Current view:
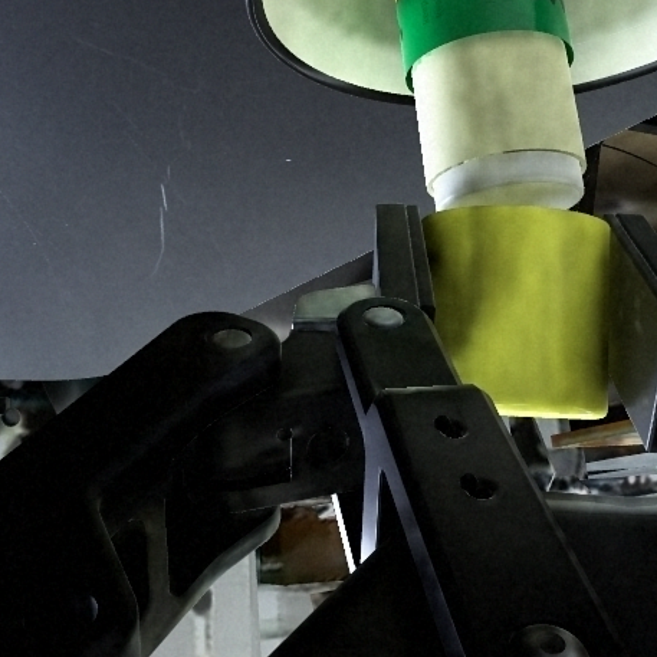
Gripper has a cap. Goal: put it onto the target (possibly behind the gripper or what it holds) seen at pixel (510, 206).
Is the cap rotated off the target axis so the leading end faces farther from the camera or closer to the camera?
Closer
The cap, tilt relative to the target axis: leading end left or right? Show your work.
Leading end at (514, 225)
20 mm back along its center line: (510, 350)
If it were straight, that would be at (532, 348)
The difference has a component of 22.1 px left
At about 6.46 px/mm, that's 22.1 / 6.46 = 3.4 mm
Its back end leans asin(3.4 / 20) = 10° that way, so its leading end points right
So: Right
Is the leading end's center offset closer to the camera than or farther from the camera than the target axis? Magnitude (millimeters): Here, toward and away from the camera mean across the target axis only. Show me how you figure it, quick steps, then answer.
Leading end at (514, 225), target at (510, 206)
Gap along the axis ≈ 4.8 mm
Pushed straight on, it lands at (509, 198)
Its miss has a component of 8.8 px closer to the camera
Scale that way ≈ 1.81 px/mm
Offset = 8.8 / 1.81 = 4.9 mm
So: 4.9 mm closer
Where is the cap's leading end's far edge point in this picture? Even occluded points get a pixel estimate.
(517, 243)
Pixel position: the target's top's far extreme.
(513, 227)
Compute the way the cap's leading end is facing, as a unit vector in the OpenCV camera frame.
[0.06, -0.97, 0.22]
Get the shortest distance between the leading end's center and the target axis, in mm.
4.8
